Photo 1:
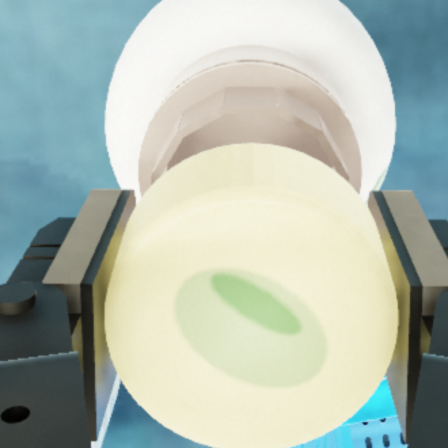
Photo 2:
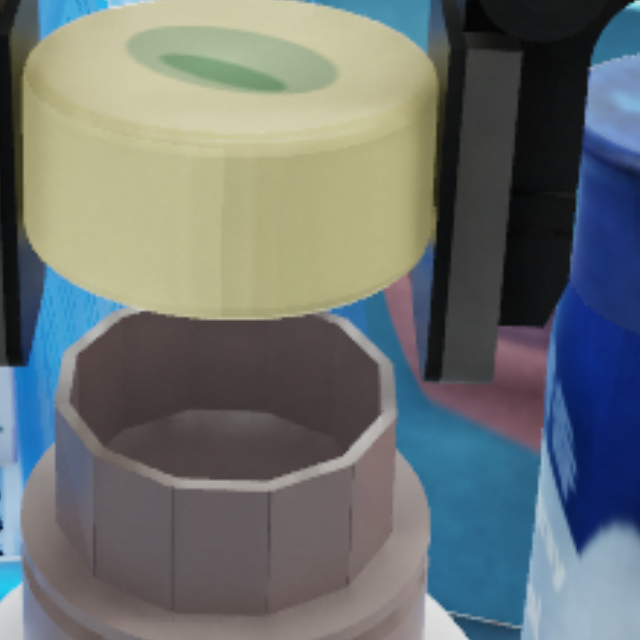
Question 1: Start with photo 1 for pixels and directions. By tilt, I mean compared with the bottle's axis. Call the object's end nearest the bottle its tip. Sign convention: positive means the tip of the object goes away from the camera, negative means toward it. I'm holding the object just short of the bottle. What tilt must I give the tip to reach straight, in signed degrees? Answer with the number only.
5
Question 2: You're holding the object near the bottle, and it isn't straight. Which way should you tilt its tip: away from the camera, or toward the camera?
away
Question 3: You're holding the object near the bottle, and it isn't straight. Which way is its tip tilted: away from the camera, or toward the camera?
toward
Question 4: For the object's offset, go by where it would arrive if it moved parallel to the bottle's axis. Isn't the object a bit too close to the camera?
No
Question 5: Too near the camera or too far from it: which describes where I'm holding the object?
Too far from it.
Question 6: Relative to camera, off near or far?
Far
